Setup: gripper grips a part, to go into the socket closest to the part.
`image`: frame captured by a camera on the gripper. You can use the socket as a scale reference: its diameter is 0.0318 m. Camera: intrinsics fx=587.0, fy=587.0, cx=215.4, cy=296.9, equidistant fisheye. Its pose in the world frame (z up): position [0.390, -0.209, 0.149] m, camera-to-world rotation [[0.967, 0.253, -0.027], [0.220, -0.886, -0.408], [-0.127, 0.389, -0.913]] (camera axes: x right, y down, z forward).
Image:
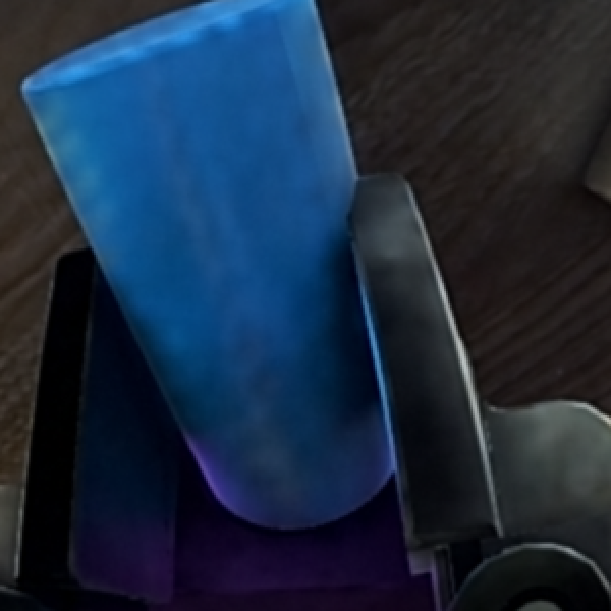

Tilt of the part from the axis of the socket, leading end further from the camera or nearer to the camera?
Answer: nearer

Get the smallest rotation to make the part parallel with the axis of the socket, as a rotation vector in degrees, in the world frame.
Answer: [2, 2, -1]

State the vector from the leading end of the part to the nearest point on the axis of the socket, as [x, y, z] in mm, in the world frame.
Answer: [-1.4, 0.0, -2.5]

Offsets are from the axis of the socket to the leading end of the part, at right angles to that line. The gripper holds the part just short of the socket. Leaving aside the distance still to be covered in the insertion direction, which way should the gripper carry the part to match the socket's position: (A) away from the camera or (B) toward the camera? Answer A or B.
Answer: A

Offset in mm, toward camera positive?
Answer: 2.8 mm

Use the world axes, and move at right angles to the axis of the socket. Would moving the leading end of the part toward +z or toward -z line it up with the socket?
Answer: -z

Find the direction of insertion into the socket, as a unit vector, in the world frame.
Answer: [0.46, -0.85, -0.25]

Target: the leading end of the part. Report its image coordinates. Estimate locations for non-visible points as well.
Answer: (303, 446)

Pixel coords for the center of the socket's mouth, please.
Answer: (297, 444)

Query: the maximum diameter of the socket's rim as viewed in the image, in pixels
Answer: 208

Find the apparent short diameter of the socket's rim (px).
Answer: 160

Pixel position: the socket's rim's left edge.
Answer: (198, 474)

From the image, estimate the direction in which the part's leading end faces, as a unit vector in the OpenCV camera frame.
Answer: [0.30, 0.80, 0.52]

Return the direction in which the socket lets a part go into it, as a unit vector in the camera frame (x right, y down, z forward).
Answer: [0.29, 0.78, 0.56]

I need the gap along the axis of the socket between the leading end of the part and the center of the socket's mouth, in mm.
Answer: 2.4

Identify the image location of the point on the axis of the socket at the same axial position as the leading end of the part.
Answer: (294, 435)

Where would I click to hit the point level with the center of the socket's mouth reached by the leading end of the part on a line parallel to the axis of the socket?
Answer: (306, 456)
